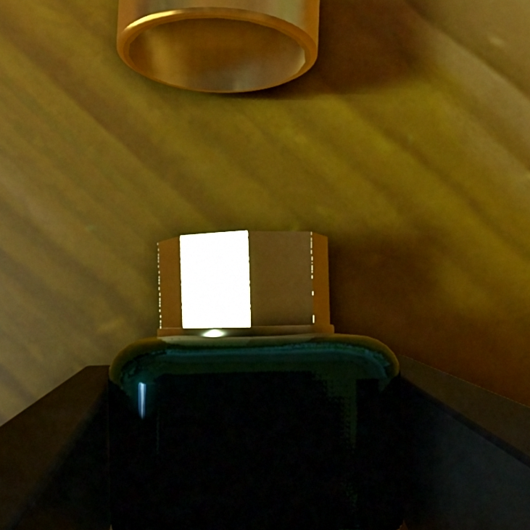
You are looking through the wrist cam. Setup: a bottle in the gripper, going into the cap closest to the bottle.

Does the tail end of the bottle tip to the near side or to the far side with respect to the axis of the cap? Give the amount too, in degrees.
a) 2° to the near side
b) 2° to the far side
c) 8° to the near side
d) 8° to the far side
b
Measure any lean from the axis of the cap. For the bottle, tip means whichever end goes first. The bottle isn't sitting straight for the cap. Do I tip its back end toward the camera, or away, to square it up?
Toward
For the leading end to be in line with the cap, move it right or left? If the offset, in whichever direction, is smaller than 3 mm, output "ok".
Left
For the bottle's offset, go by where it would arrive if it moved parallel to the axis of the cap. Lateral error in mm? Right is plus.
5.1 mm
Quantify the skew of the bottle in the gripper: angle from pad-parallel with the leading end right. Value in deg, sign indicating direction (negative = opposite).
1
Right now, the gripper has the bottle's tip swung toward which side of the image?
Left
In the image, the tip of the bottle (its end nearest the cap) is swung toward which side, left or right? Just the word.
left
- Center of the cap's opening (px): [216, 58]
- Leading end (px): [242, 237]
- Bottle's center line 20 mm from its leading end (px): [245, 369]
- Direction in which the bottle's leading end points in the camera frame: [-0.02, -1.00, 0.01]
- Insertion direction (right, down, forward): [0.04, -1.00, 0.05]
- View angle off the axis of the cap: 67°
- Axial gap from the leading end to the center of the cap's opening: 2.73 cm
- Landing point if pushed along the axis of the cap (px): [249, 60]
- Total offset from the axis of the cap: 0.51 cm
